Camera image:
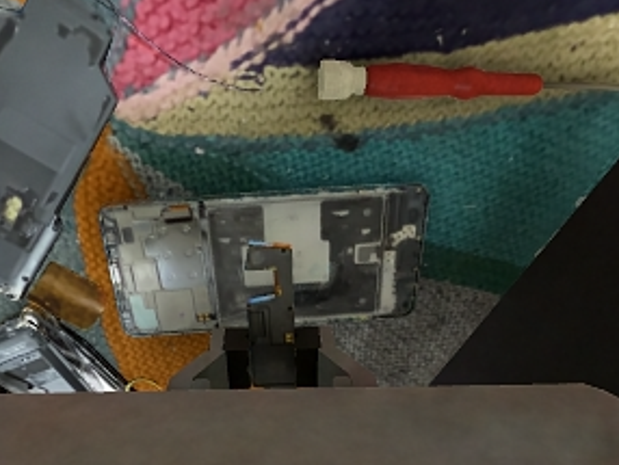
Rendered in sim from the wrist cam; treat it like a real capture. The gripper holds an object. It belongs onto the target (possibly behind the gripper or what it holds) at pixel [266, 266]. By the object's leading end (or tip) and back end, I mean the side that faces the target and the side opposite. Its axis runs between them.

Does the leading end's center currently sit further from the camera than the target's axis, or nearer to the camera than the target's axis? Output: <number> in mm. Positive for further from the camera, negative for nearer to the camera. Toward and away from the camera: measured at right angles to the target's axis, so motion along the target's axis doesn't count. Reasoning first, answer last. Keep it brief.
Leading end at (272, 319), target at (266, 266)
Gap along the axis ≈ 63.0 mm
Pushed straight on, it lands at (263, 243)
Its miss has a component of 23.3 px nearer to the camera
Scale that way ≈ 1.81 px/mm
Offset = 23.3 / 1.81 = 12.9 mm
So: -12.9
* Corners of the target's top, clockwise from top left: (94, 204), (432, 183), (415, 320), (124, 338)
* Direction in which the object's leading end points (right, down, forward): [0.03, -0.52, 0.86]
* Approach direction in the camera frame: [-0.03, -0.52, 0.85]
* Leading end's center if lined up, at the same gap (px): (275, 346)
